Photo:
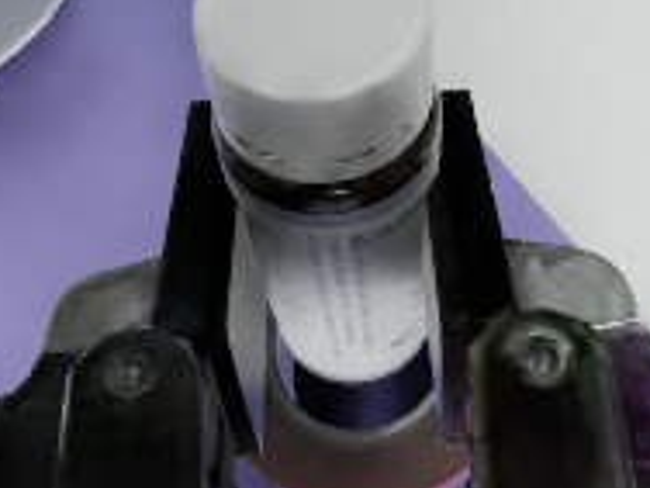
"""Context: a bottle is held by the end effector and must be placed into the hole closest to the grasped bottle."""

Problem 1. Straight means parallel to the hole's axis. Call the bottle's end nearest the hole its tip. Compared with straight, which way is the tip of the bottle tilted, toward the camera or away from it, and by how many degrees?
Toward the camera, 5°
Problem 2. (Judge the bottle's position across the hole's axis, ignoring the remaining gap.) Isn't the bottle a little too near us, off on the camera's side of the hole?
No
